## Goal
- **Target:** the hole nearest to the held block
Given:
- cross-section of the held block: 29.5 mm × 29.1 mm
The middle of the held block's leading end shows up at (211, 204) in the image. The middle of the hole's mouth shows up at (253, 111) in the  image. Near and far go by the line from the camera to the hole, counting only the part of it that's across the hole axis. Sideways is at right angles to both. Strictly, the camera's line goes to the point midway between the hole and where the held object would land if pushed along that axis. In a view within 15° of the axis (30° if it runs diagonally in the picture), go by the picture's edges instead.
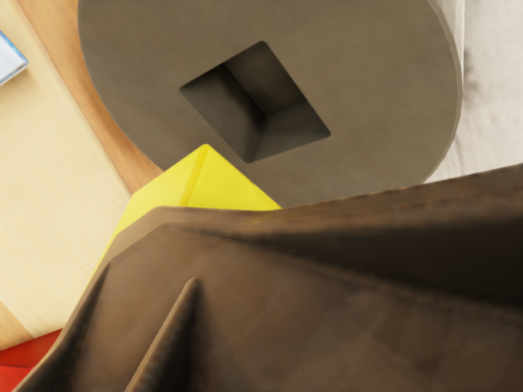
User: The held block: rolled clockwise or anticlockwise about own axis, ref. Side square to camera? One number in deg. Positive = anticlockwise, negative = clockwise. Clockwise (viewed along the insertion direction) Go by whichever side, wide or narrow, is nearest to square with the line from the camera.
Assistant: -29.9
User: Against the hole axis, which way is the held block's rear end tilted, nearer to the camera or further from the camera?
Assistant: Nearer
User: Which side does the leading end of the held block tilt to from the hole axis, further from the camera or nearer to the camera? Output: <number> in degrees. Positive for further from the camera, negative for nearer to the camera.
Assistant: 7.6
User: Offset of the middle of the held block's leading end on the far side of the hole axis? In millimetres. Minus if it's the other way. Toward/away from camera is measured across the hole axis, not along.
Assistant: 10
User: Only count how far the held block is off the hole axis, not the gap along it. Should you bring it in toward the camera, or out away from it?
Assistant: In toward the camera
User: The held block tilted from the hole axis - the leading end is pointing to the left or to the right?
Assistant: Left
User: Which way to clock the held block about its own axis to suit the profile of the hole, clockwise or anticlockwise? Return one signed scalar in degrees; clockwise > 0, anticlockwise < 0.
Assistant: 6.1
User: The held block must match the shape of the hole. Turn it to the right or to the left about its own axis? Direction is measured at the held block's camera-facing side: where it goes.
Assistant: Right
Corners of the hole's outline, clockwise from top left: (176, 89), (263, 39), (333, 135), (246, 164)
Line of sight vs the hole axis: 44.3°
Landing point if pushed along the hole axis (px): (243, 137)
